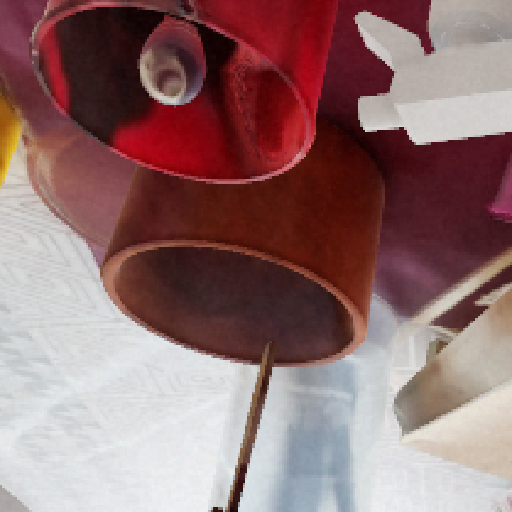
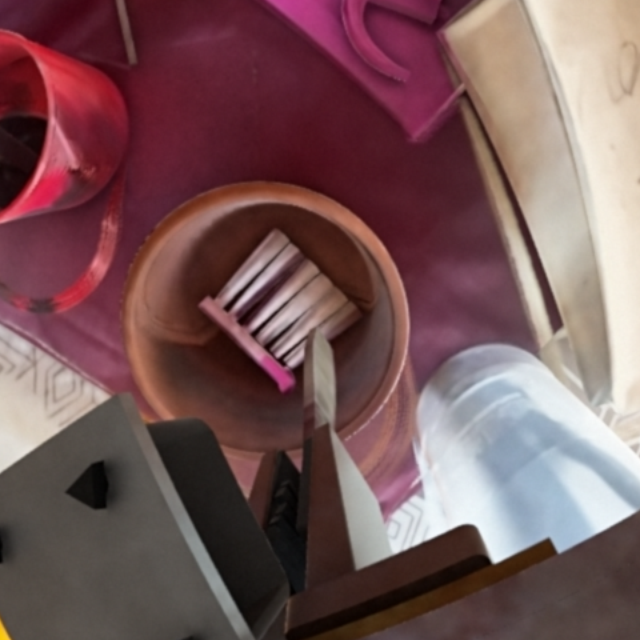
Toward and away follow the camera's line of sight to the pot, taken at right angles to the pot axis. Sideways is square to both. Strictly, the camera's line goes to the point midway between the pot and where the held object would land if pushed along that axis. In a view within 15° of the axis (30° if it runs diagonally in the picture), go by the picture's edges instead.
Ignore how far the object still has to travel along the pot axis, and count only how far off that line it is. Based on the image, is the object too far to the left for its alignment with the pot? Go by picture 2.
No
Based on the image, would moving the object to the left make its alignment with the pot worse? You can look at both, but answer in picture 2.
No
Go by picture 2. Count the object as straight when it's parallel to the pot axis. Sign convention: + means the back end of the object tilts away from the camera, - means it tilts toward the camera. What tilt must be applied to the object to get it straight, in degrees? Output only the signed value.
-3
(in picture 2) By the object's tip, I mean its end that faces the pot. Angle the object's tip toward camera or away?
away
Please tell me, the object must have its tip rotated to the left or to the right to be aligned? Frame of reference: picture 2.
To the right.
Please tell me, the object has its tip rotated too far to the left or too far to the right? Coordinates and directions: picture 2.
Too far to the left.
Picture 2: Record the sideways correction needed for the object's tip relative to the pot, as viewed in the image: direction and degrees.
Right, 2°
